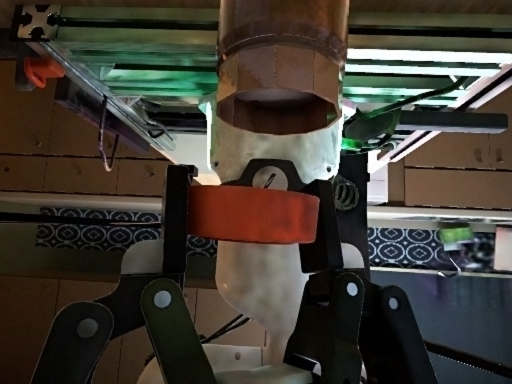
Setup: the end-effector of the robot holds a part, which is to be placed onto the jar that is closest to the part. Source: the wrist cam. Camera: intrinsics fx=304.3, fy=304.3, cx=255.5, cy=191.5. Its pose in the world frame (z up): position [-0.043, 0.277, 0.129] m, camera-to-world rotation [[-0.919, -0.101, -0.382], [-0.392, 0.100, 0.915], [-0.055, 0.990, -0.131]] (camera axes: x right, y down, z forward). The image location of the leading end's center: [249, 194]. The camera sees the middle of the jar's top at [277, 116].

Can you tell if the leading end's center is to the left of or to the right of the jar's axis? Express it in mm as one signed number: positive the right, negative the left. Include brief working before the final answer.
Leading end at [249, 194], jar at [277, 116]
Gap along the axis ≈ 31.5 mm
Pushed straight on, it lands at [253, 121]
Its miss has a component of 23.3 px to the left
Scale that way ≈ 2.42 px/mm
Offset = 23.3 / 2.42 = 9.6 mm
Answer: -9.6
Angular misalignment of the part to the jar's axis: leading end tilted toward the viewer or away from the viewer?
Toward
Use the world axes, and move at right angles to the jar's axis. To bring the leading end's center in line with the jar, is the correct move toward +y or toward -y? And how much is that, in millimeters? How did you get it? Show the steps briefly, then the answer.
Move to the right ≈ 9.6 mm, along [-0.92, -0.40, 0.00]
Move away from the viewer ≈ -7.1 mm, along [-0.40, 0.92, 0.00]
y: 9.6 × -0.4 + -7.1 × 0.92 = -10.4 mm
Answer: -y, 10.4 mm
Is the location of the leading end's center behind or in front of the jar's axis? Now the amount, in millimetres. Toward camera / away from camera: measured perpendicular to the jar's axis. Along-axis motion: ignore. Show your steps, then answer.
Leading end at [249, 194], jar at [277, 116]
Gap along the axis ≈ 31.5 mm
Pushed straight on, it lands at [253, 121]
Its miss has a component of 6.4 px away from the viewer
Scale that way ≈ 0.9 px/mm
Offset = 6.4 / 0.9 = 7.1 mm
Answer: Behind, 7.1 mm
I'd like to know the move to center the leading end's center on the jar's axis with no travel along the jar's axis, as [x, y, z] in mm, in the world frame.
[-6.0, -10.4, 0.0]
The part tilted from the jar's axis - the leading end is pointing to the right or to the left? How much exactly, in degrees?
Right, 1°
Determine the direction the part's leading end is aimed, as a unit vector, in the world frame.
[-0.01, -0.04, -1.00]
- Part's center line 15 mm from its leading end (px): [246, 231]
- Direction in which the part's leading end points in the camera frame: [0.07, -0.99, 0.10]
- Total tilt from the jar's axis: 2°
